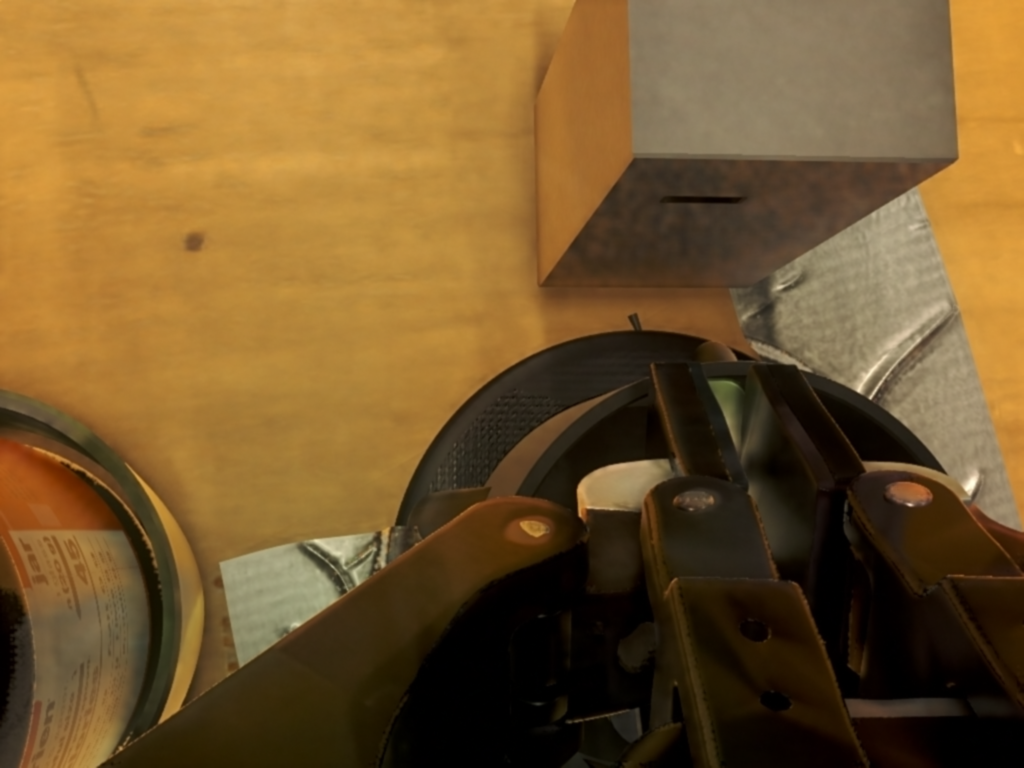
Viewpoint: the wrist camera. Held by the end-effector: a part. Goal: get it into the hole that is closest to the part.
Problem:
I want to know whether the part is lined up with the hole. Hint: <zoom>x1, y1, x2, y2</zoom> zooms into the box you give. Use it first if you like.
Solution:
<zoom>530, 150, 820, 440</zoom>
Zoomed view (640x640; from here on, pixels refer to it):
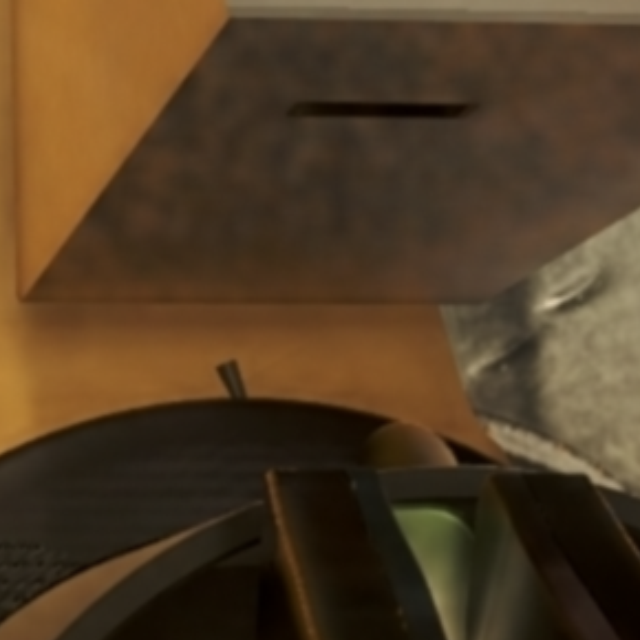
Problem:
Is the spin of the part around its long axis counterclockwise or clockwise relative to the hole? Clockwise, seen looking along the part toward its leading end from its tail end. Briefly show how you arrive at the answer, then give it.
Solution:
Across its leading end, its midline runs from [333, 506] to [473, 503]
Matched to the hole, that would run from [335, 504] to [470, 505]
So it's rolled about 14° counterclockwise
So: counterclockwise
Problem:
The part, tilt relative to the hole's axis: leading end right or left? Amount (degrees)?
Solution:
0 degrees
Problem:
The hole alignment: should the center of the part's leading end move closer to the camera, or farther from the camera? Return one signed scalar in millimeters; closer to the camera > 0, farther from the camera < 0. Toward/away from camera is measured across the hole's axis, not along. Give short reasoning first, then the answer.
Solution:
Leading end at [403, 505], hole at [382, 110]
Gap along the axis ≈ 27.9 mm
Pushed straight in, it lands at [388, 96]
Its miss has a component of 12.9 px closer to the camera
Scale that way ≈ 3.76 px/mm
Offset = 12.9 / 3.76 = 3.4 mm
So: -3.4
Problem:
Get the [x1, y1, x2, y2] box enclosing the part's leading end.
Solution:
[333, 500, 474, 509]
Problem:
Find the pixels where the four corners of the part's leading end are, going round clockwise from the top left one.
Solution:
[333, 504], [474, 500], [472, 505], [333, 509]
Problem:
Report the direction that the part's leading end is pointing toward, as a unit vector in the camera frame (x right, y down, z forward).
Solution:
[-0.01, -0.99, 0.10]
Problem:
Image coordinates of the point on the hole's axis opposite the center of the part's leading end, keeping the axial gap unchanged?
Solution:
[396, 510]
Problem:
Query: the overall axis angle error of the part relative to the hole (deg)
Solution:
0
